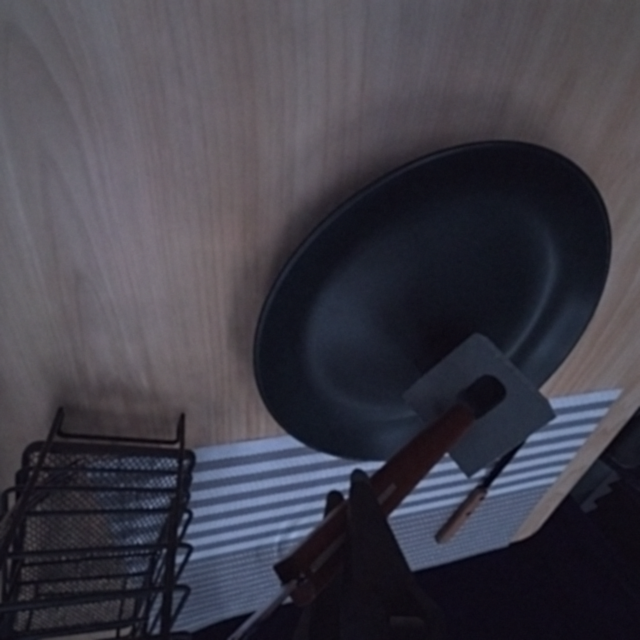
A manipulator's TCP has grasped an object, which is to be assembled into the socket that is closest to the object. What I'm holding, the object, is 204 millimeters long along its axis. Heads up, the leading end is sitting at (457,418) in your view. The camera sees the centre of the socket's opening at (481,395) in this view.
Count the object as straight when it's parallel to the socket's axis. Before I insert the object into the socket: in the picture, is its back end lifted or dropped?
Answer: Dropped
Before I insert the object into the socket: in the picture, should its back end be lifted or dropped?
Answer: Lifted
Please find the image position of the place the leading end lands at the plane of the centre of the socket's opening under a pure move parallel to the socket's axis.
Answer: (458,417)
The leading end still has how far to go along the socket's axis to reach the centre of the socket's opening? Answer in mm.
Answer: Unclear when looking along the axis: about 0 to 9 mm. A side view would help.
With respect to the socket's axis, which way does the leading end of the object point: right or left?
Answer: Right
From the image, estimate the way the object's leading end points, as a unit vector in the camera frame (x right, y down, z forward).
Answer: [0.66, -0.21, 0.72]
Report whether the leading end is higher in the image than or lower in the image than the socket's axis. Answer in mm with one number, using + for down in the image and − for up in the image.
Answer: 10
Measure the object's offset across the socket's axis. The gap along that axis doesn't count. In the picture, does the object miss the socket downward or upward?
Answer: It misses downward in the picture.
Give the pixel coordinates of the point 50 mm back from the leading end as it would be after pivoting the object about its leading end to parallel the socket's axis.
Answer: (431,442)
